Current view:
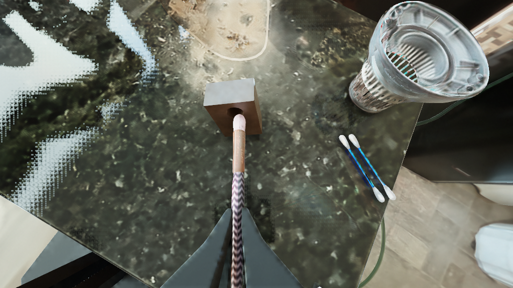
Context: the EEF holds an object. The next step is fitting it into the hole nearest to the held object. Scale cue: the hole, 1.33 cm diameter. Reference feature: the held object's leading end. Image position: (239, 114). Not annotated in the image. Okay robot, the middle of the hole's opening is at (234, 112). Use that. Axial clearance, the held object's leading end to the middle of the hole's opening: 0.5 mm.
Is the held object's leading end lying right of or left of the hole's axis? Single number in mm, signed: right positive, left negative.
3.6
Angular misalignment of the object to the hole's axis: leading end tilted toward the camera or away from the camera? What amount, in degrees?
Away, 1°
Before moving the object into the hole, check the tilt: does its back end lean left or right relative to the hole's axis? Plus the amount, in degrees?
0°
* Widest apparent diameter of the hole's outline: 18 px
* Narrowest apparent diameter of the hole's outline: 10 px
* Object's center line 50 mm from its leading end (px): (238, 178)
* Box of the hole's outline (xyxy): [226, 107, 243, 117]
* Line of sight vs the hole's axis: 55°
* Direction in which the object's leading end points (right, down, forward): [-0.03, -0.90, 0.43]
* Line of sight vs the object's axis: 55°
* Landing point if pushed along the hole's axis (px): (239, 114)
